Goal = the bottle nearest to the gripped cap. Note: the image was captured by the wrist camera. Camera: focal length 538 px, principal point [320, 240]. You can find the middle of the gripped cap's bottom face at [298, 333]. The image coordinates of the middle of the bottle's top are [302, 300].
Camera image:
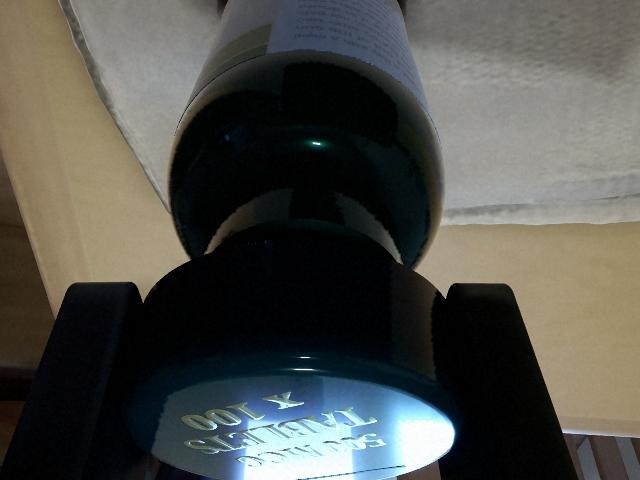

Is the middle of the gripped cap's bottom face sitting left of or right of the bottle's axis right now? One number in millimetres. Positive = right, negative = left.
-0.4
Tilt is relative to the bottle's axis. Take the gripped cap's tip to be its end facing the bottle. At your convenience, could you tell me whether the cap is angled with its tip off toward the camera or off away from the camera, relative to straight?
Toward
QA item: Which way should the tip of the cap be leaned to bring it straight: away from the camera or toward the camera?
The tip should be leaned 10° away from the camera.
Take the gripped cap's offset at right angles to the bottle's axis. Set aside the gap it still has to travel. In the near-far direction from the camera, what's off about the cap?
It's too near the camera.
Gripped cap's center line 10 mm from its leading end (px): [295, 407]
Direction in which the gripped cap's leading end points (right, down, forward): [0.01, -0.77, 0.64]
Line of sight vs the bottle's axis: 47°
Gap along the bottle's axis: 8.0 mm
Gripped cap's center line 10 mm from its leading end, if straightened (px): [295, 400]
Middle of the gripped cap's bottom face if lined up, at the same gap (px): [300, 344]
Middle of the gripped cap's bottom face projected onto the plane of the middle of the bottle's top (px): [300, 289]
